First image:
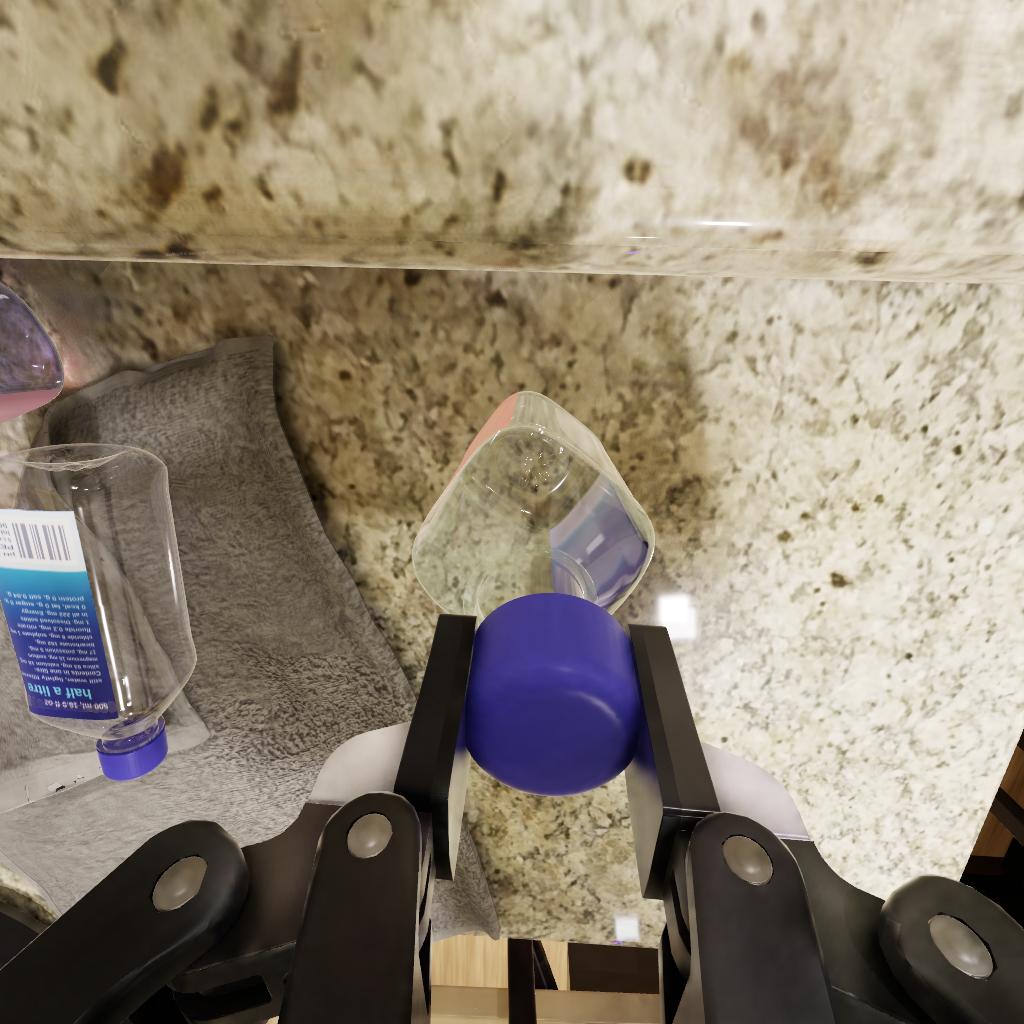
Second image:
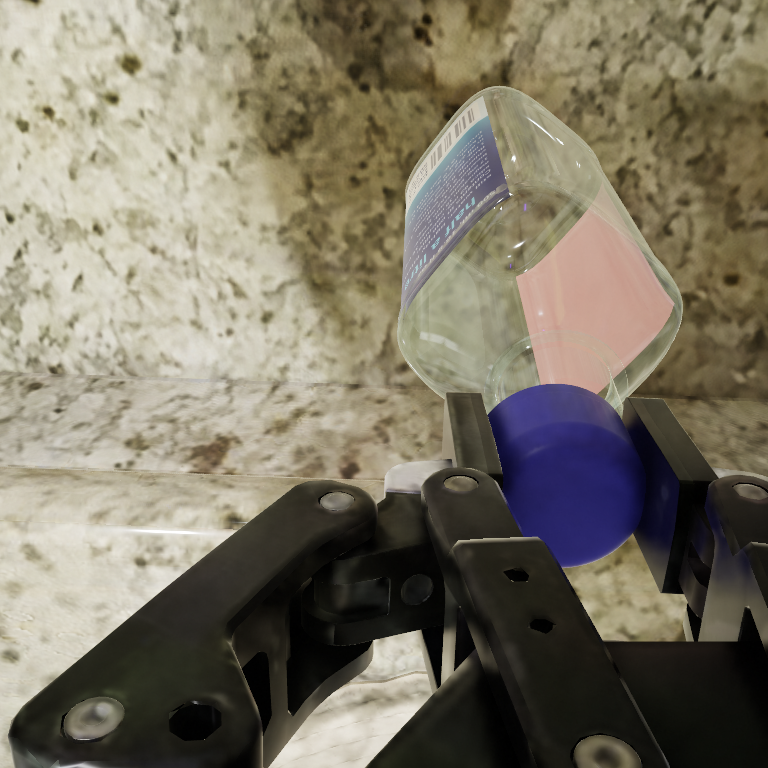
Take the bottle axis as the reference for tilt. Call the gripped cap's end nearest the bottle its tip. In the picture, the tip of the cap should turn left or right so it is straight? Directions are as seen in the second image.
right
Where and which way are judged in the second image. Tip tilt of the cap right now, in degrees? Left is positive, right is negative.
+3°
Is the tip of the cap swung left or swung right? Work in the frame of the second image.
It's swung left.
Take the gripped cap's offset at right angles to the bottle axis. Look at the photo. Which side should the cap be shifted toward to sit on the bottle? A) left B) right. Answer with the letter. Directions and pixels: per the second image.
B
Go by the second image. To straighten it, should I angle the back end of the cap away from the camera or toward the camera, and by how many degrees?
Away from the camera, 6 degrees
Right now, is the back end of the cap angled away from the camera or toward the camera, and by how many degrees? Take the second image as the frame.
Toward the camera, 6 degrees
